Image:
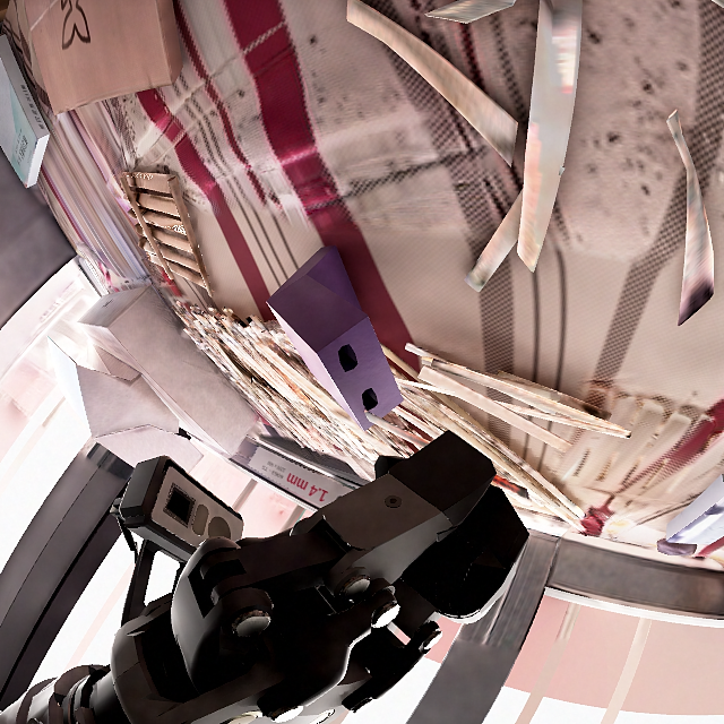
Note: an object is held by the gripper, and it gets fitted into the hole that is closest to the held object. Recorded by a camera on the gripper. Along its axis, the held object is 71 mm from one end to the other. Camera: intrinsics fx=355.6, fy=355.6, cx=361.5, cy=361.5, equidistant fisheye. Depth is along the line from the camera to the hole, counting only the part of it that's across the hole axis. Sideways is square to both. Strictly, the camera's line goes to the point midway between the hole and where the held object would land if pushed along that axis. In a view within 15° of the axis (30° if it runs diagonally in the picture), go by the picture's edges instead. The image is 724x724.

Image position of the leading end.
[367, 415]
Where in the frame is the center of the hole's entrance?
[369, 399]
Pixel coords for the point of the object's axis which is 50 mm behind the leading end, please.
[470, 466]
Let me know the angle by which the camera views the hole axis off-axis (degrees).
49°
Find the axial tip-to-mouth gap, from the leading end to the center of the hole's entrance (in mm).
0.8 mm
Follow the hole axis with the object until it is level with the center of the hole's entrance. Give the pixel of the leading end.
[366, 414]
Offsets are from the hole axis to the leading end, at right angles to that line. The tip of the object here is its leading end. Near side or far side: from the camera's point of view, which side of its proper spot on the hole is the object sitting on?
Far side
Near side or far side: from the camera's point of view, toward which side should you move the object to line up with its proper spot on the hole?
Near side
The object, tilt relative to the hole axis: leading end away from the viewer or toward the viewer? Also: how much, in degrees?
Away, 5°
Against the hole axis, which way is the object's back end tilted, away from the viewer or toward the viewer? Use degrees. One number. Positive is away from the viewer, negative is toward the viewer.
-5
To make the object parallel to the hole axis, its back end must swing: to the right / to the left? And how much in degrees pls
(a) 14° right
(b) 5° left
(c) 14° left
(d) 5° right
c
